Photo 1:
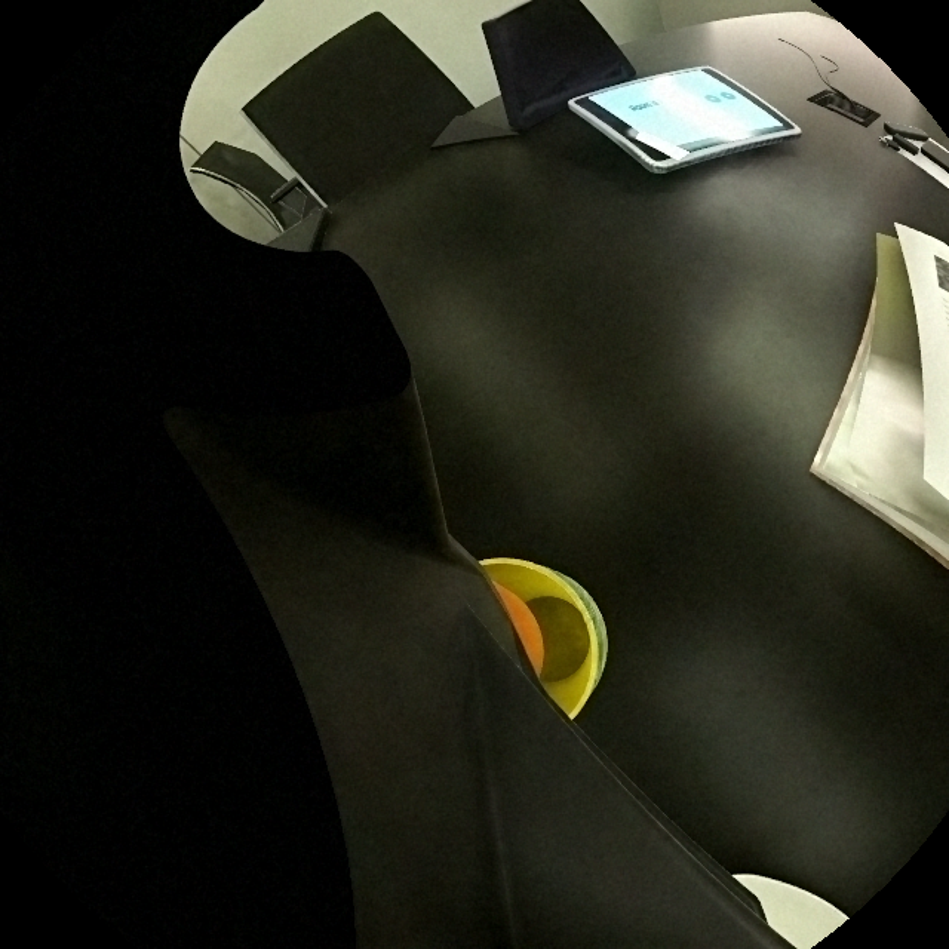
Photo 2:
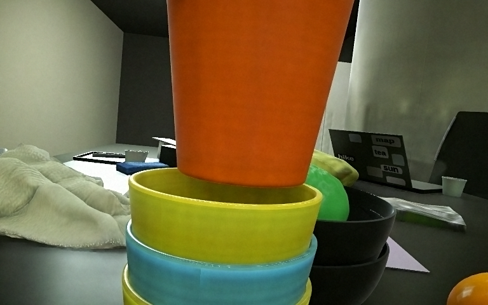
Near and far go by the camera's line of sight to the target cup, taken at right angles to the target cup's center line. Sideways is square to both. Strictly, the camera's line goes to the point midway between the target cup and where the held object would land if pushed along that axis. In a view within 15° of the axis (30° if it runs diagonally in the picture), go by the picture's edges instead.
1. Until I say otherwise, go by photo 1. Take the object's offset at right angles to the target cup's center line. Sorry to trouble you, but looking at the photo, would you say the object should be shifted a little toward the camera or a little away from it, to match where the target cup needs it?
toward
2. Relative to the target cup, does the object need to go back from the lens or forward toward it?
Forward toward the lens, 7 mm.
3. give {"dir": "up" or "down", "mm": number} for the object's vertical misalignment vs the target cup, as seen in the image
{"dir": "up", "mm": 4}
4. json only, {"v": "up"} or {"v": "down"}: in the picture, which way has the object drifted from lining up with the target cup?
{"v": "up"}
